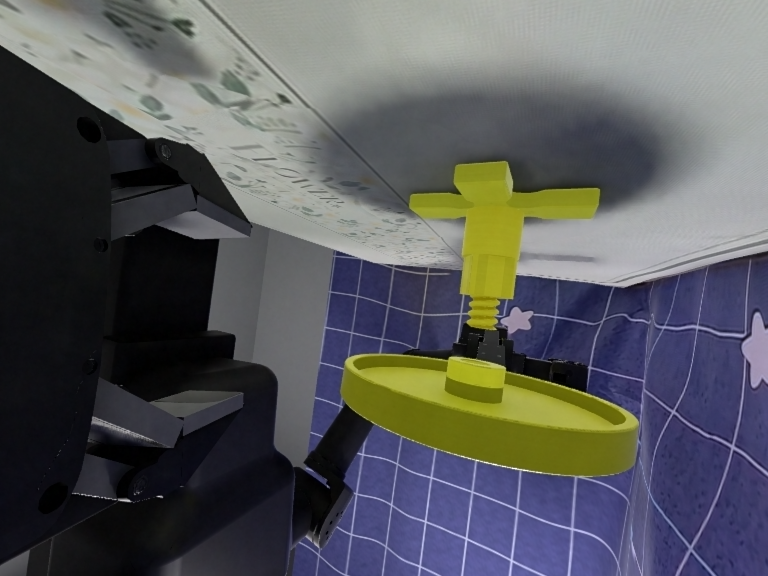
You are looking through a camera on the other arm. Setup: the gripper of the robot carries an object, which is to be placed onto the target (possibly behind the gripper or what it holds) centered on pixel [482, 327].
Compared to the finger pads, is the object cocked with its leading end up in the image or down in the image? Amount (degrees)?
Up, 90°
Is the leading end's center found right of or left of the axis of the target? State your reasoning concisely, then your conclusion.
Leading end at (476, 362), target at (482, 327)
Gap along the axis ≈ 25.9 mm
Pushed straight on, it lands at (480, 327)
Its miss has a component of 1.7 px left
Scale that way ≈ 1.4 px/mm
Offset = 1.7 / 1.4 = 1.2 mm
So: Left
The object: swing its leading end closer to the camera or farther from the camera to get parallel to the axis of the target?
Closer
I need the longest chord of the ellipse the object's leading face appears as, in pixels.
58 px
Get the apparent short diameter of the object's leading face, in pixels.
6 px
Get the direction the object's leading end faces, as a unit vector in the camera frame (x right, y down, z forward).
[0.15, -0.99, 0.07]
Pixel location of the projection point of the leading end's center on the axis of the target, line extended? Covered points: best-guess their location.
(478, 362)
